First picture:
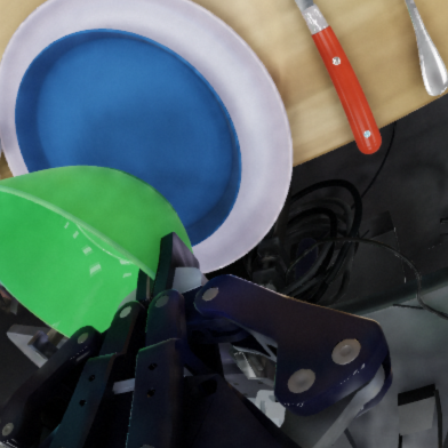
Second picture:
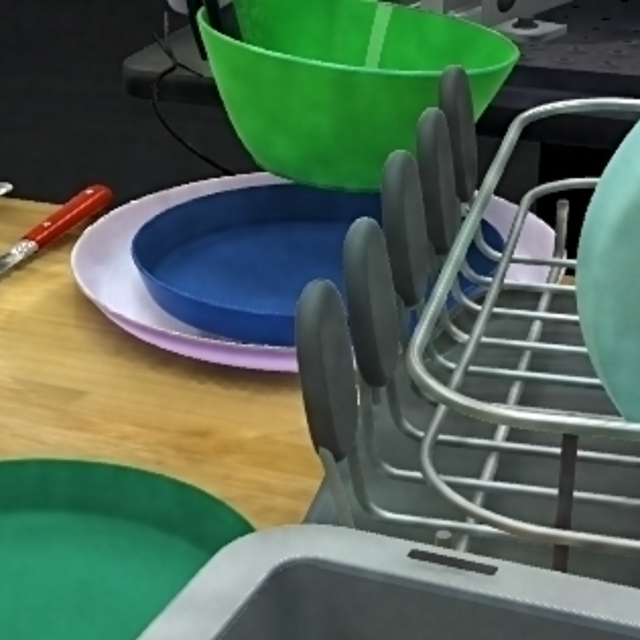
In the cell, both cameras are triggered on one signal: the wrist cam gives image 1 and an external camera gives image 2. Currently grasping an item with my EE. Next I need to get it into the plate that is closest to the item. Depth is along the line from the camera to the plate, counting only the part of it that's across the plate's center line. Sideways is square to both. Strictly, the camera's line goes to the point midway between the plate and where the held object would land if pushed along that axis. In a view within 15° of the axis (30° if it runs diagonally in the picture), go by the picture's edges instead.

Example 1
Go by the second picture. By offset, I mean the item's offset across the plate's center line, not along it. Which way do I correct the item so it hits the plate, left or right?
left
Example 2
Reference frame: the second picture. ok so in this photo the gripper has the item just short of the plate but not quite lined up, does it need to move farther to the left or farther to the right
farther to the left
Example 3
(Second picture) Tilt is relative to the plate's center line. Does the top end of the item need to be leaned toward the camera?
Yes
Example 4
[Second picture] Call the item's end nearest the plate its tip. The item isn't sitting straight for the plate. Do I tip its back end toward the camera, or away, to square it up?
Toward
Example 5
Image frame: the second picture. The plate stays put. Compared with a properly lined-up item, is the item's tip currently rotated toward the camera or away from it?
The tip is rotated 2° toward the camera.
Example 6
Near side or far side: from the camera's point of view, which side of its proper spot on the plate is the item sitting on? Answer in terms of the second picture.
Far side
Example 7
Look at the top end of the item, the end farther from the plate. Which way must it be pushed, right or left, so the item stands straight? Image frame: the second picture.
Left
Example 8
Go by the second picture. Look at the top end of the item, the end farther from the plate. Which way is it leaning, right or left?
Right
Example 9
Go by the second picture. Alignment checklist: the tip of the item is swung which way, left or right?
left
